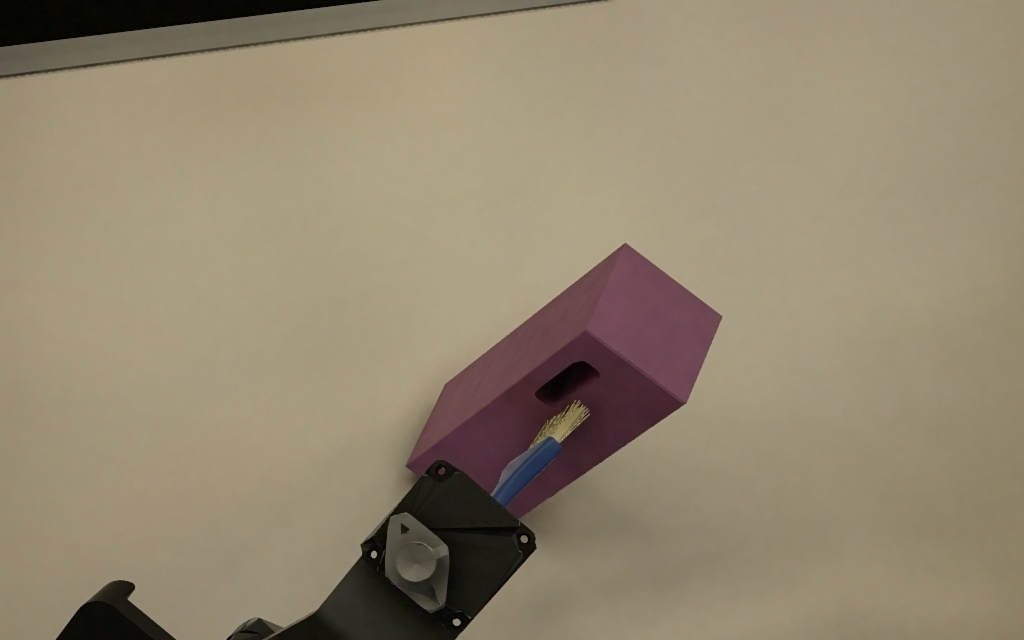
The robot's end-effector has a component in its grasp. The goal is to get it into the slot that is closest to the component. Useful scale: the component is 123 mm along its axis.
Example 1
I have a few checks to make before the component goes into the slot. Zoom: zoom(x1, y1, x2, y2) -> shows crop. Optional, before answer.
zoom(440, 300, 710, 570)
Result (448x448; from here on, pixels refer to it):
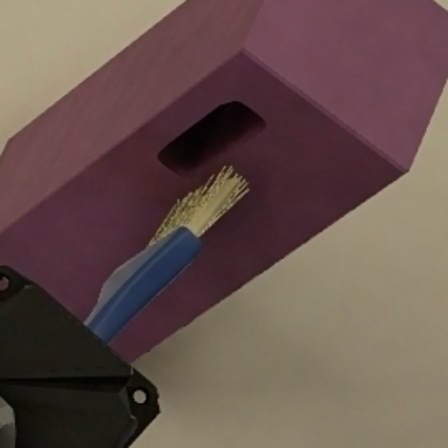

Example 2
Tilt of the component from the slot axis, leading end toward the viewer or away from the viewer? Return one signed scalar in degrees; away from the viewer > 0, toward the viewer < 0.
3

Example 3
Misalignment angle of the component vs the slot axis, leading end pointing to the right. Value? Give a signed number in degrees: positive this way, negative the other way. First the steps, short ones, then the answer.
Leading end at (213,194)
30 mm back along its center line: (115,310)
If it were straight, that would be at (149,335)
The difference has a component of 41.6 px to the left
At about 6.53 px/mm, that's 41.6 / 6.53 = 6.4 mm
Its back end leans asin(6.4 / 30) = 12° that way, so its leading end points to the right
So: 12

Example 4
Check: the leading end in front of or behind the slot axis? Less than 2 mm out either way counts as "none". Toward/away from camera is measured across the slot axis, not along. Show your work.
Leading end at (213,194), slot at (211,140)
Gap along the axis ≈ 1.3 mm
Pushed straight in, it lands at (215,188)
Its miss has a component of 42.0 px away from the viewer
Scale that way ≈ 3.95 px/mm
Offset = 42.0 / 3.95 = 10.6 mm
So: Behind
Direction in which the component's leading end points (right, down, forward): [0.51, -0.57, 0.64]
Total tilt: 13 degrees
